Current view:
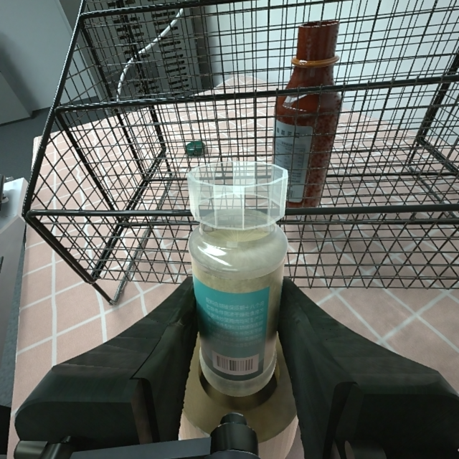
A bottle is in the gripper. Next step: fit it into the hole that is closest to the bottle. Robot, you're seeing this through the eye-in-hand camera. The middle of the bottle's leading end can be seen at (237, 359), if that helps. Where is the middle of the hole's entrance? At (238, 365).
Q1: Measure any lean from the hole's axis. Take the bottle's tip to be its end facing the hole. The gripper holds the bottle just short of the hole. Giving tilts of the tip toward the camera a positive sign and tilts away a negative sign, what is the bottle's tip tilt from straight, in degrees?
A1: -3°
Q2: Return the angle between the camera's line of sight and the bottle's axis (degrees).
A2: 33
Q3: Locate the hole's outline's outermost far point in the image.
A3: (239, 332)
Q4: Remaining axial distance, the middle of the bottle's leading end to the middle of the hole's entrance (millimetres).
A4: 5.5 mm
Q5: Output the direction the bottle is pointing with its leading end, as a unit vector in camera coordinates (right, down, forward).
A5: [0.02, 0.88, 0.47]
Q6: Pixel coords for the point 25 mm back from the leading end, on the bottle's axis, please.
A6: (237, 325)
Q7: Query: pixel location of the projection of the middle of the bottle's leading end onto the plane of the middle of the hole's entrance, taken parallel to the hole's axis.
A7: (237, 366)
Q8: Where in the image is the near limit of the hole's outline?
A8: (237, 410)
